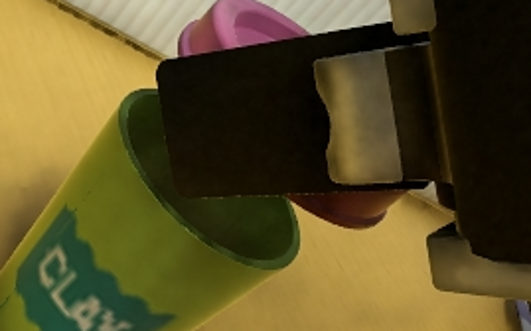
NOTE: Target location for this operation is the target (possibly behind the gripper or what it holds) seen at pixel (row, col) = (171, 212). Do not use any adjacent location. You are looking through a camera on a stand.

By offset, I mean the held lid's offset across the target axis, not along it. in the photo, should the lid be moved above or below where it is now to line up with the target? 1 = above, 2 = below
1
